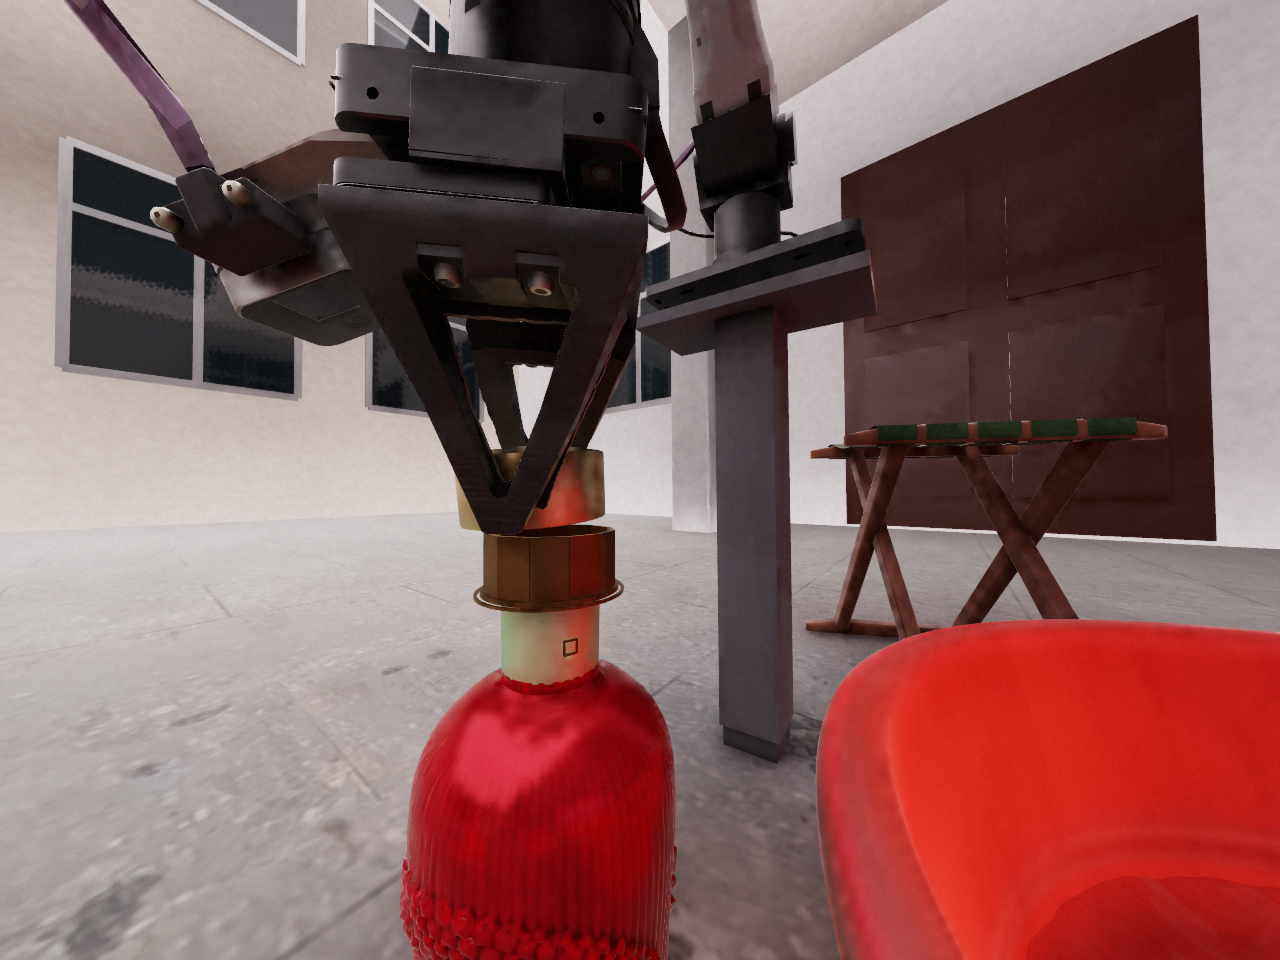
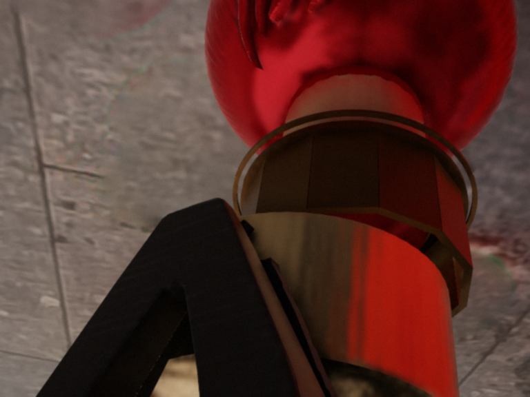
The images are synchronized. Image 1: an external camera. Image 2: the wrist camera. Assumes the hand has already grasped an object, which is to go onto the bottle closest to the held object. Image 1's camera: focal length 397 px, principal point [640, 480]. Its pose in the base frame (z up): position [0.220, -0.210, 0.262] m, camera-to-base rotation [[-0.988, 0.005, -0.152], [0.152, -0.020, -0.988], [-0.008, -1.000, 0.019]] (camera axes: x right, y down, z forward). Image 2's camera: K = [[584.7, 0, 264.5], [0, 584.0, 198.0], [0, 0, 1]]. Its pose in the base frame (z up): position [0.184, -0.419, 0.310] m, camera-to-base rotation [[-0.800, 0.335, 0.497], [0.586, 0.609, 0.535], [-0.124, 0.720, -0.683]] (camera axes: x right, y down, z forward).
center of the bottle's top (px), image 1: [551, 529]
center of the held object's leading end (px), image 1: [536, 519]
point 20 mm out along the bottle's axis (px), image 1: [551, 469]
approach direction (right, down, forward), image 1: [0.01, 1.00, -0.02]
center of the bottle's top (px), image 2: [348, 286]
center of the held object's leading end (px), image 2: [306, 295]
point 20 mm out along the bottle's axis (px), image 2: [345, 394]
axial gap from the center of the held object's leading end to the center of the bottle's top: 3.2 mm
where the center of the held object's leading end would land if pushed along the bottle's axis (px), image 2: [307, 280]
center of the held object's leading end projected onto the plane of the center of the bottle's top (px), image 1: [536, 528]
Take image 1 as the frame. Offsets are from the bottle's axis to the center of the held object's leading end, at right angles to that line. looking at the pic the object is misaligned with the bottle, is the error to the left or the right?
to the left
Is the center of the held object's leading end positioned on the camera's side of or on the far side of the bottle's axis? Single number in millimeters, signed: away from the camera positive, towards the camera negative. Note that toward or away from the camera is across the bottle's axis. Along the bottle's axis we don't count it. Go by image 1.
5.3
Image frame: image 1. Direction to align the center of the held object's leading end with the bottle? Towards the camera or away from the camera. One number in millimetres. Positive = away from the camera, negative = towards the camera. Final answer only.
-5.3
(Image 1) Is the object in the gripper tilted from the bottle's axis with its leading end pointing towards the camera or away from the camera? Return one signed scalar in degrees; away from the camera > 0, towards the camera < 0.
3
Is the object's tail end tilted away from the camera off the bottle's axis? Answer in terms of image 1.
no
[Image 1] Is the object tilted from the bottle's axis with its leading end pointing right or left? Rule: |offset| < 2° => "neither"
right
